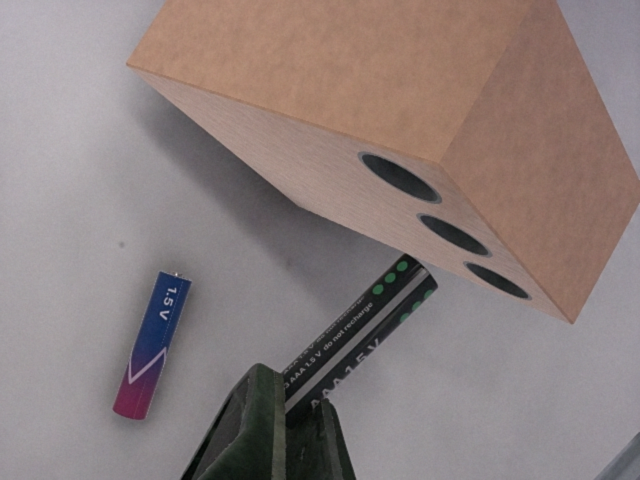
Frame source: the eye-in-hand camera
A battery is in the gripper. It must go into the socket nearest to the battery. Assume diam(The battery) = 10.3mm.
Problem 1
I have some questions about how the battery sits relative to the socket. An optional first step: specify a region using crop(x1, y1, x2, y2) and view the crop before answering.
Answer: crop(280, 190, 570, 480)
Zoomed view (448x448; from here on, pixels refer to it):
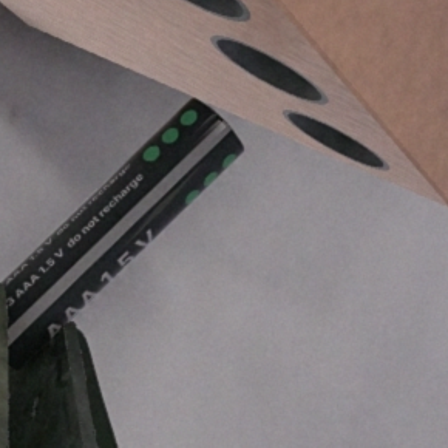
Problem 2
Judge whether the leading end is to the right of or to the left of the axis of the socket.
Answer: Left
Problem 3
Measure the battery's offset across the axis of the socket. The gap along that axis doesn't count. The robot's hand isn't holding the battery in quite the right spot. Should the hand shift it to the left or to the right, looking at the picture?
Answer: It should shift it to the right.
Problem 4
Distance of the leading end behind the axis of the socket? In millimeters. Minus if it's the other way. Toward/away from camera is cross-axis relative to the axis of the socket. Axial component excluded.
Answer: 1.9
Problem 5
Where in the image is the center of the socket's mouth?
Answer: (268,70)
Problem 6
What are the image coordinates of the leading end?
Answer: (220,121)
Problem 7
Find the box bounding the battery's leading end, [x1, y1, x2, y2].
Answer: [194, 94, 247, 148]
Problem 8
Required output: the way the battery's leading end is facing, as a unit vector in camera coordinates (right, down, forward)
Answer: [0.72, -0.69, 0.09]
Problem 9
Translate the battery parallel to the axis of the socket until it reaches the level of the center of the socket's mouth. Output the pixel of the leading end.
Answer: (253,65)
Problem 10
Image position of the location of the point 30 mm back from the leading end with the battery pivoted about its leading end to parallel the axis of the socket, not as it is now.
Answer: (111,312)
